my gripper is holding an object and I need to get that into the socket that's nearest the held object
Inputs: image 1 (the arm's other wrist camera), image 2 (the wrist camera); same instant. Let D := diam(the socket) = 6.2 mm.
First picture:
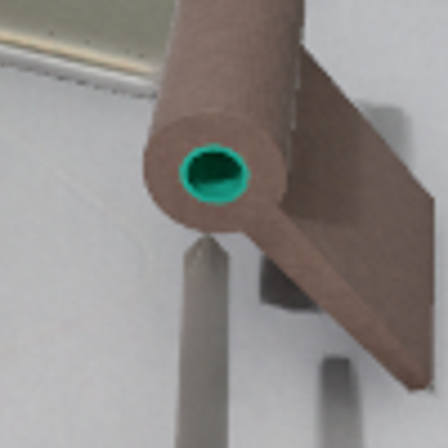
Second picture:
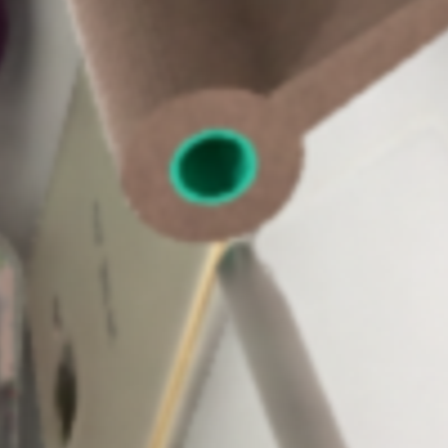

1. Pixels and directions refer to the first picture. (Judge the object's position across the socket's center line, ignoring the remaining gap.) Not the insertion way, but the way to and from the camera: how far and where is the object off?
0.7 mm too close to the camera
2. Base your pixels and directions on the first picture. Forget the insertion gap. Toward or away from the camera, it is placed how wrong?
Too much toward the camera
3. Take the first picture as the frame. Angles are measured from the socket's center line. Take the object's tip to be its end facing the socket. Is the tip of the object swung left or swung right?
It's swung left.
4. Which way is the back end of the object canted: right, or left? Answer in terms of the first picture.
It's canted right.
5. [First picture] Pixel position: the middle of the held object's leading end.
[207, 234]
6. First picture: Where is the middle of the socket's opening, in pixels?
[214, 174]
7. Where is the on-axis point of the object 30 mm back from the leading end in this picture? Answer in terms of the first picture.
[202, 418]
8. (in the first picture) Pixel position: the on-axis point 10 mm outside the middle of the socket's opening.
[206, 226]
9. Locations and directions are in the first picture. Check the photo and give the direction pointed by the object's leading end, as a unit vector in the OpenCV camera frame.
[0.09, -0.61, 0.78]
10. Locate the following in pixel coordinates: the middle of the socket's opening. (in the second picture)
[213, 167]
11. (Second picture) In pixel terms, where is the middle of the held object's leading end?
[233, 245]
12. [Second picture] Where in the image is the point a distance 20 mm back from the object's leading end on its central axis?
[283, 374]
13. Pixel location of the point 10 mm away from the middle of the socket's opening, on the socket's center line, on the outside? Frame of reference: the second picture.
[235, 232]
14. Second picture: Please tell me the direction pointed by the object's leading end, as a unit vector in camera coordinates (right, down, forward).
[-0.18, -0.51, 0.84]
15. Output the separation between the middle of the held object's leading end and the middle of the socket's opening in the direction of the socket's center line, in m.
0.0123 m
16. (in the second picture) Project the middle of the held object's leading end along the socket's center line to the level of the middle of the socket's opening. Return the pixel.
[206, 163]
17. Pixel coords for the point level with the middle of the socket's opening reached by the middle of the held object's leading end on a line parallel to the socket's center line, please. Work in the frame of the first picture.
[217, 169]
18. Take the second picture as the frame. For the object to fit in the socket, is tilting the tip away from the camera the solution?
No
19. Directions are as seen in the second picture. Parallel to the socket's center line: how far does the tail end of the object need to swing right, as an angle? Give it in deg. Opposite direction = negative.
-1
